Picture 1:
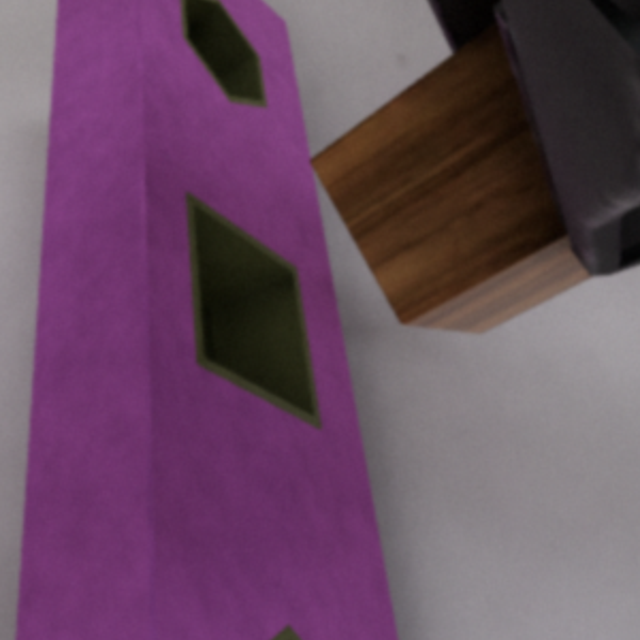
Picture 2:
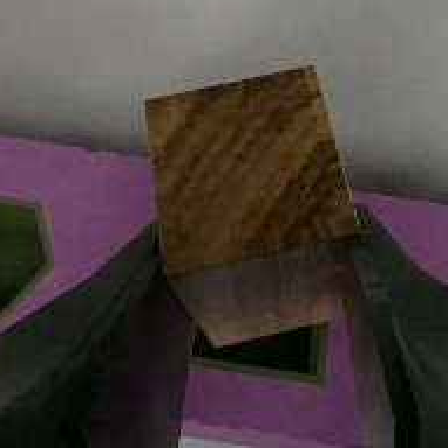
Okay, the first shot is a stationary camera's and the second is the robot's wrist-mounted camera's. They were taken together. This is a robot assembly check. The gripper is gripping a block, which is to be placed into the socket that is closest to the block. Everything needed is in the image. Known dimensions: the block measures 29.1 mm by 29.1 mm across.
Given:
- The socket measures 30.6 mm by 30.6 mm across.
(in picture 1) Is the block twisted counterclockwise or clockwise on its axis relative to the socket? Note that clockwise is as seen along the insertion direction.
Counterclockwise
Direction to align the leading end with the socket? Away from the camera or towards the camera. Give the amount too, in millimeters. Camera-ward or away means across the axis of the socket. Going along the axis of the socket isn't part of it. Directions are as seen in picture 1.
Towards, 0.4 mm
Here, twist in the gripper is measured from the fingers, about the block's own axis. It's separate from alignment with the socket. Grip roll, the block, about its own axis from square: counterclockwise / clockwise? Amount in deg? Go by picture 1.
Counterclockwise, 10.3 deg
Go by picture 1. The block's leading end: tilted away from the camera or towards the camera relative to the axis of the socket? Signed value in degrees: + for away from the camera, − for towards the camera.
-1.2
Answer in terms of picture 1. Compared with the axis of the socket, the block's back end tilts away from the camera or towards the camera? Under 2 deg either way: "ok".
ok
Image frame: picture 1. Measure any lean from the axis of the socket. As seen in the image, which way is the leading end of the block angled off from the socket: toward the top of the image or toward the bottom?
bottom
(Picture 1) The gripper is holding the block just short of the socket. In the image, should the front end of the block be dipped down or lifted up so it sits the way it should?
up
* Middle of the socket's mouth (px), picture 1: (253, 309)
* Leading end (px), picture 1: (395, 249)
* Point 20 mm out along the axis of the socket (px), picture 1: (355, 267)
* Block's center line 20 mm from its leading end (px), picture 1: (515, 176)
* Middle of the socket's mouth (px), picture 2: (261, 297)
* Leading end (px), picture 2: (269, 261)
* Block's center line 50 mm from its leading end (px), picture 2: (250, 181)
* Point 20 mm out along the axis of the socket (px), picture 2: (267, 273)
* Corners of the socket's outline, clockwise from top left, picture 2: (211, 228), (327, 246), (316, 375), (187, 355)
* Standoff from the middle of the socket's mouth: 26.8 mm
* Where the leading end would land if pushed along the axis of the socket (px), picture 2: (260, 296)
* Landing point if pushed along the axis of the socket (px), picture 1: (254, 308)
